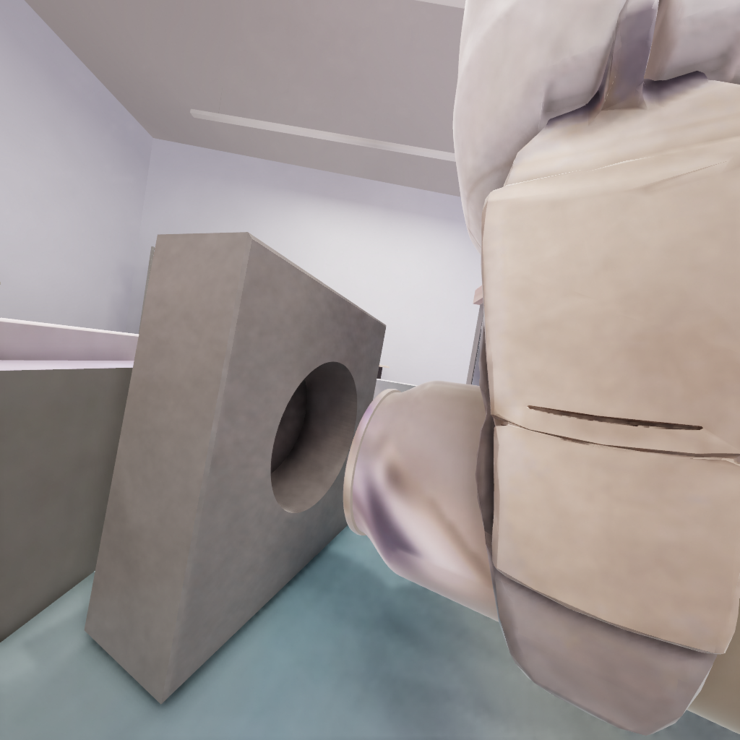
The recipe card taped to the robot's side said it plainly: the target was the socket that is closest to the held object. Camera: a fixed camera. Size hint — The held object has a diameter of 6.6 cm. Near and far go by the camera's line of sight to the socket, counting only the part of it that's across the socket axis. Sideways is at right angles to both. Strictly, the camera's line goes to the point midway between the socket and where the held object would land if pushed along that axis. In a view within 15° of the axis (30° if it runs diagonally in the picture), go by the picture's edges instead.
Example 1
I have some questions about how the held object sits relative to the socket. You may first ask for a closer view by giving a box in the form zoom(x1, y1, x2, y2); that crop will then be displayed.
zoom(190, 270, 540, 620)
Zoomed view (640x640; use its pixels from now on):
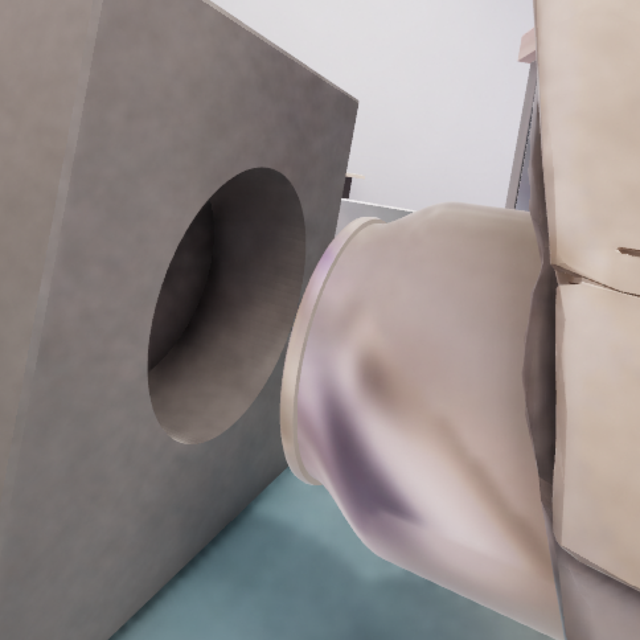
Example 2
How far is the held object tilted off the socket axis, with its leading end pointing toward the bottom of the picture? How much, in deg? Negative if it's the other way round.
1
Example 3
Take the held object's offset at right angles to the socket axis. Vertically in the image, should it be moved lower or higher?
Higher
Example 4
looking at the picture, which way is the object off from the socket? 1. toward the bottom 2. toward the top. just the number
1
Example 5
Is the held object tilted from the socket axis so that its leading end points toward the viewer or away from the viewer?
Away
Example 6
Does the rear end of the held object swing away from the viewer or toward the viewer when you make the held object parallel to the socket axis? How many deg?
4° away
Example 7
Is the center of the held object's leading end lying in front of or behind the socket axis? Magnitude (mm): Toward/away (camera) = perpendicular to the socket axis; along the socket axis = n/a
6 mm in front
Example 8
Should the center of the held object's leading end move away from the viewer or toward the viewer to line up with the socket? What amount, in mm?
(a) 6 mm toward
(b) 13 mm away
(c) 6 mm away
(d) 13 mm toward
c
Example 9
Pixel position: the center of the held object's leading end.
(345, 342)
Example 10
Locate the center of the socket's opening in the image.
(244, 300)
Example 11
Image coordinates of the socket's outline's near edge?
(165, 275)
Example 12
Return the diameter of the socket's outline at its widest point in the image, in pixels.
289
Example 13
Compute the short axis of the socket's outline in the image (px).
136
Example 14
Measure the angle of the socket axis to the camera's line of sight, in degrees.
62
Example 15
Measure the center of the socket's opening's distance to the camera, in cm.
13.4 cm
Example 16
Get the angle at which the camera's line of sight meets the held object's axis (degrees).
69
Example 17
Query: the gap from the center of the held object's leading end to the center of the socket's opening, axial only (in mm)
30
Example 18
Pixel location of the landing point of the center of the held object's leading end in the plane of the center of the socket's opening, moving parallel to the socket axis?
(230, 306)
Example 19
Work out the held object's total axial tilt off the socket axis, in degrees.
4
